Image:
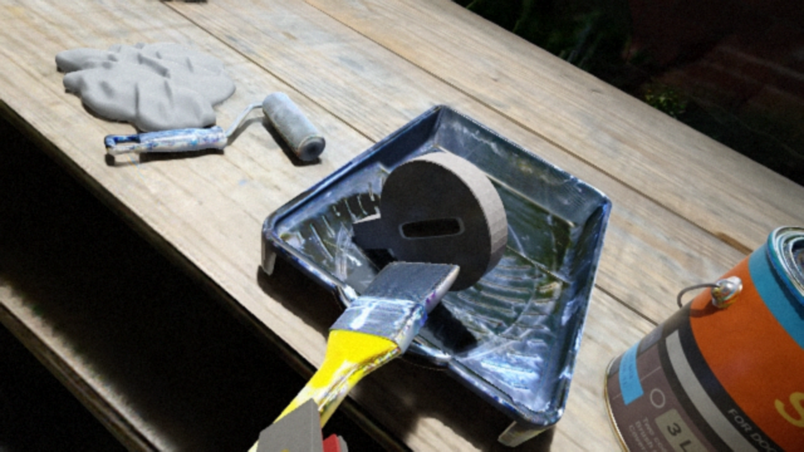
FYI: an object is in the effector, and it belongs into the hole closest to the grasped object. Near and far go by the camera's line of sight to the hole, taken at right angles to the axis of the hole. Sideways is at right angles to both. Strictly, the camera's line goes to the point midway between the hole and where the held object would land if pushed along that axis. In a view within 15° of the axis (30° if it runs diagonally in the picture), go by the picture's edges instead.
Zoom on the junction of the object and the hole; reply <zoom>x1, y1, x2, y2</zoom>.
<zoom>230, 92, 590, 452</zoom>
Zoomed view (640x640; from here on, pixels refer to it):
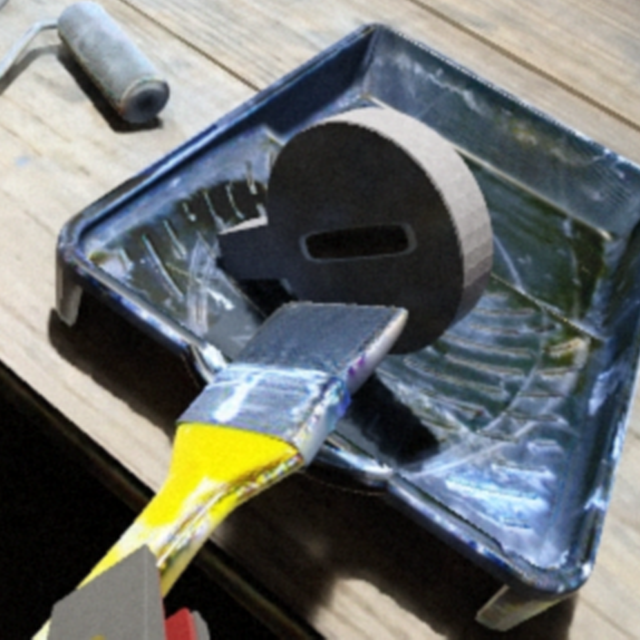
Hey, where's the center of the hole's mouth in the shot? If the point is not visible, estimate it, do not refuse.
(353, 243)
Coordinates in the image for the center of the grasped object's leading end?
(345, 308)
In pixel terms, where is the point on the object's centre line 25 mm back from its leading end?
(310, 353)
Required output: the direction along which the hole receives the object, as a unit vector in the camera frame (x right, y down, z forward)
[0.66, -0.34, 0.67]
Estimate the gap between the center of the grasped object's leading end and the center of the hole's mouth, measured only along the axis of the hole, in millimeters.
27 mm
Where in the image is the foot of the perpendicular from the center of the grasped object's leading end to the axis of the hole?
(306, 269)
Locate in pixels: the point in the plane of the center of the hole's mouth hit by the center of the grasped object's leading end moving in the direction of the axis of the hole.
(391, 279)
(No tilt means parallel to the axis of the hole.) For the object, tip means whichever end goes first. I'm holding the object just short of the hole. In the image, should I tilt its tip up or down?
Down
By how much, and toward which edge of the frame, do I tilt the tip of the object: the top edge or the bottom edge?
13° toward the bottom edge
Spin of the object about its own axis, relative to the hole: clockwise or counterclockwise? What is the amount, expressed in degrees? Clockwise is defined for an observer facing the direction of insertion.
clockwise, 9°
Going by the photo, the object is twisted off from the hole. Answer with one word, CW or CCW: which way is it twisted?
CW
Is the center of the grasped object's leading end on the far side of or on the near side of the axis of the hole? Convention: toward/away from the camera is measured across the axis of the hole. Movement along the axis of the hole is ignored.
near side
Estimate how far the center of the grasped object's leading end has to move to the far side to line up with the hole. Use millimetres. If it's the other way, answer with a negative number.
7
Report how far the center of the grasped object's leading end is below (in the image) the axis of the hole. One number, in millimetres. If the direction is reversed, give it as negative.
19
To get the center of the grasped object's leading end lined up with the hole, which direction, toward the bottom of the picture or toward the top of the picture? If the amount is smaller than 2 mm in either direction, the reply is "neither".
up
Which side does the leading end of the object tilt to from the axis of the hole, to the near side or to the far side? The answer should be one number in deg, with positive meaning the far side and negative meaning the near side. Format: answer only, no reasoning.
4
